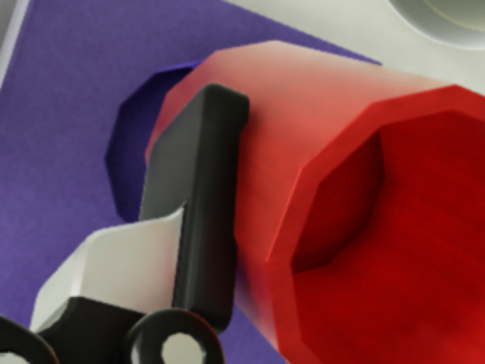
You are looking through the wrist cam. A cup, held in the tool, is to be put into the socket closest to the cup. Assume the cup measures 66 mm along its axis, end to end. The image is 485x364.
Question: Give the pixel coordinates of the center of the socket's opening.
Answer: (208, 161)

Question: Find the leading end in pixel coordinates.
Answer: (262, 158)

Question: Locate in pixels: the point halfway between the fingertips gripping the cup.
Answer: (333, 156)

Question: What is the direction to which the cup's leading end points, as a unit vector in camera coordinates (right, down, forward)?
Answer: [-0.40, -0.18, 0.90]

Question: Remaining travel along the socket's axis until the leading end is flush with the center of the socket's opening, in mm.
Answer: 30.9 mm

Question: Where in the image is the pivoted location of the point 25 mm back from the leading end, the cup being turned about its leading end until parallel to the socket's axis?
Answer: (318, 155)

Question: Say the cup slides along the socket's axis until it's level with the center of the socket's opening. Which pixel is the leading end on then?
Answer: (209, 161)

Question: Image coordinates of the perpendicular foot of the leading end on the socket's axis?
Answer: (261, 159)

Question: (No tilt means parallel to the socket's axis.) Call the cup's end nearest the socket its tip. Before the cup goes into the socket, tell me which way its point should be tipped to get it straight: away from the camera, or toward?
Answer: Toward

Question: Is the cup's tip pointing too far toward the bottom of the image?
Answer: No

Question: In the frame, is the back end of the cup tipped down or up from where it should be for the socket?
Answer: down

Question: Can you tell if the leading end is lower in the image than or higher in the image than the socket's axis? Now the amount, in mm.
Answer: 0.1 mm higher
